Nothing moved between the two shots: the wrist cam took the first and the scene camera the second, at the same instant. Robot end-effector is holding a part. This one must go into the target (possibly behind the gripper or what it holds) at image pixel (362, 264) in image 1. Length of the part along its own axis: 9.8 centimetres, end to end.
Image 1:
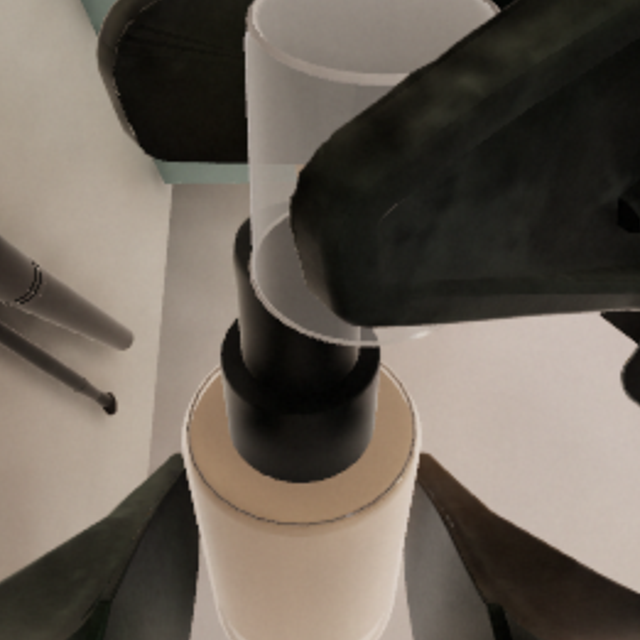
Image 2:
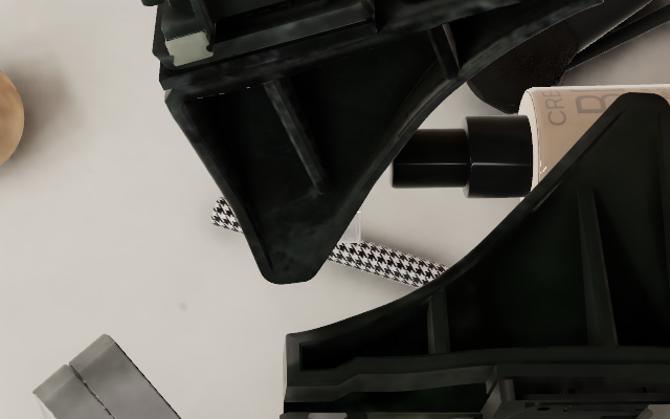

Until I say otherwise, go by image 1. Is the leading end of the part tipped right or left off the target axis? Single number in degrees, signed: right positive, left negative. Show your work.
Leading end at (298, 238)
50 mm back along its center line: (302, 464)
If it were straight, that would be at (302, 473)
The difference has a component of 0.1 px left
At about 6.06 px/mm, that's 0.1 / 6.06 = 0.0 mm
Its tail end leans asin(0.0 / 50) = 0° that way
Answer: 0
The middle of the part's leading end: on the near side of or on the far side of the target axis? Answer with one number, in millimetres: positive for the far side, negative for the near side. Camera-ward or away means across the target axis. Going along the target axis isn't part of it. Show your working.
Image 1: leading end at (298, 238), target at (362, 264)
Image 2: leading end at (389, 159), target at (359, 201)
Let g be the gap along the axis, d the offset away from image 1's camera, and s the offset to the right in image 1
s ≈ -7.1 mm
In image 1 it looks -2.7 mm out along the axis: 0.75 g - 0.66 d - 0.04 s = -2.7
In image 2 it looks -11.5 mm across the axis (down is positive): -0.96 d - 0.29 s = -11.5
Solving: g = 8.5 mm, d = 14.1 mm
Answer: 14.1
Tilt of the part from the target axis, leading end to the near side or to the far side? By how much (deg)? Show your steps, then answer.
Leading end at (298, 238)
50 mm back along its center line: (302, 464)
If it were straight, that would be at (302, 473)
The difference has a component of 9.2 px to the far side
At about 5.13 px/mm, that's 9.2 / 5.13 = 1.8 mm
Its tail end leans asin(1.8 / 50) = 2° that way, so its leading end points to the near side
Answer: 2° to the near side
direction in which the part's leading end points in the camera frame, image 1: [0.02, -0.68, -0.73]
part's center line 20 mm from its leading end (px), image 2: (462, 157)
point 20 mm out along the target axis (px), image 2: (434, 202)
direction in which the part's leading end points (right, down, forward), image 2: [-1.00, 0.03, -0.05]
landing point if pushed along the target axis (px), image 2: (357, 159)
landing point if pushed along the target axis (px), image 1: (297, 180)
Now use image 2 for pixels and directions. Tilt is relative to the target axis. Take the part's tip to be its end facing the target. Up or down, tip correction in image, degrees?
Up 2°
